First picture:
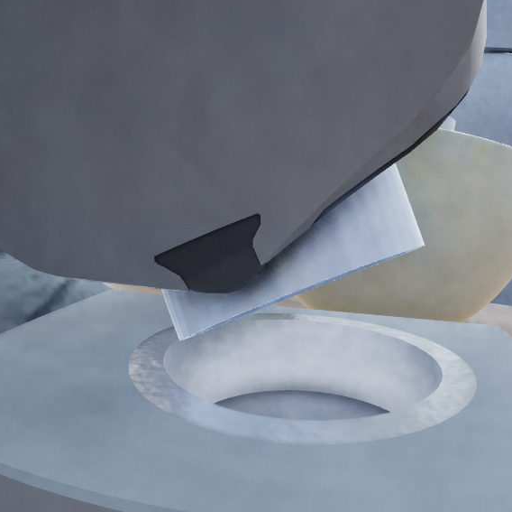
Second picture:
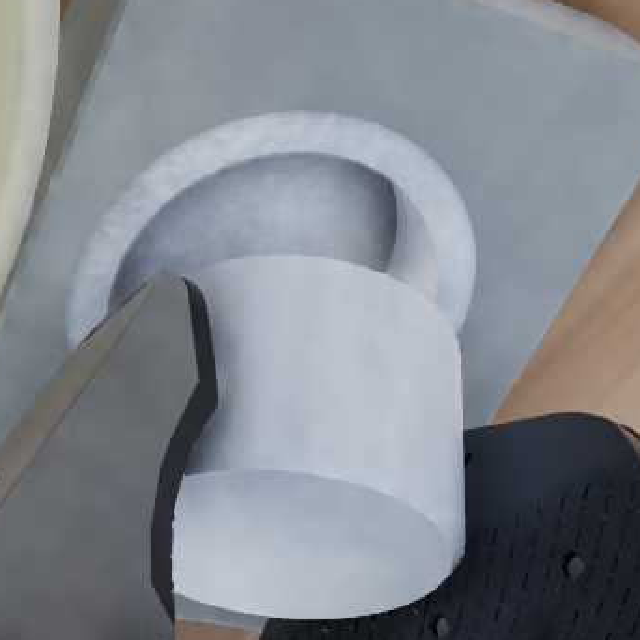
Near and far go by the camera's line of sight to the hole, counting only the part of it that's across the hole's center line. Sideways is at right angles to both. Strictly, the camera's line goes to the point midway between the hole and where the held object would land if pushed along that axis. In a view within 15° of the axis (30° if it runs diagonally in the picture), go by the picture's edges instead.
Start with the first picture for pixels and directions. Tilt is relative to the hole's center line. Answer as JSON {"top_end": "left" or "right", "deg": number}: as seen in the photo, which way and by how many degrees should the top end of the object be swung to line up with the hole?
{"top_end": "right", "deg": 25}
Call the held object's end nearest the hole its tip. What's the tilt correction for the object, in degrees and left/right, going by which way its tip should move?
25° left
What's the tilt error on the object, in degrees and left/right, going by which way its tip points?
25° right
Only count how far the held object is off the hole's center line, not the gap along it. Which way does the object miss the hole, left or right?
left
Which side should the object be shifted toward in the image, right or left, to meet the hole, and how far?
Right, 1 mm
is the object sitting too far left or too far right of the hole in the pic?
too far left
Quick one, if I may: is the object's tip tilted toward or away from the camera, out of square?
Toward
